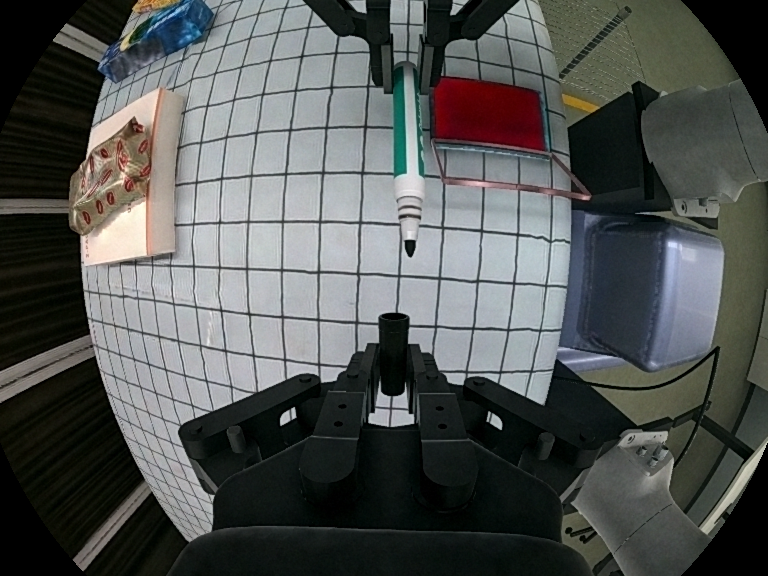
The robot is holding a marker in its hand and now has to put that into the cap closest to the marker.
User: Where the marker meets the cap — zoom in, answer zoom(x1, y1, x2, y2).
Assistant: zoom(330, 200, 500, 370)
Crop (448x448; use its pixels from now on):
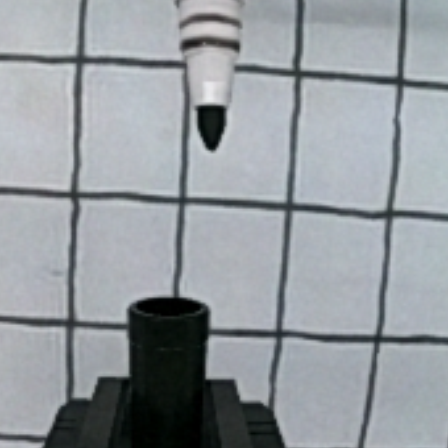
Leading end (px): [211, 151]
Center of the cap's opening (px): [168, 306]
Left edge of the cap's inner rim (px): [135, 305]
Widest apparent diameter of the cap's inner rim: 66 px
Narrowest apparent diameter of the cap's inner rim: 18 px
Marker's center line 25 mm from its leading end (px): [210, 23]
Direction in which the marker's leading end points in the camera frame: [-0.01, 0.99, -0.11]
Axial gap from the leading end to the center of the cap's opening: 30 mm
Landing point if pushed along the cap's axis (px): [208, 312]
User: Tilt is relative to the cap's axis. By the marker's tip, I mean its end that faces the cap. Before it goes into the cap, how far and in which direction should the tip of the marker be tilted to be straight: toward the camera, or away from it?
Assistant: 16° away from the camera
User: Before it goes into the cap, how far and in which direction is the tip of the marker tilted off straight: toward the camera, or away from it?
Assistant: 16° toward the camera
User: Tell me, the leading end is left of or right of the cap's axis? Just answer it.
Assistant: Right
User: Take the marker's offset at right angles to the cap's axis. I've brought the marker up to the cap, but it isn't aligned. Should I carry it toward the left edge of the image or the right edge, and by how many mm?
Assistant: The left edge, 8 mm
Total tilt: 16 degrees
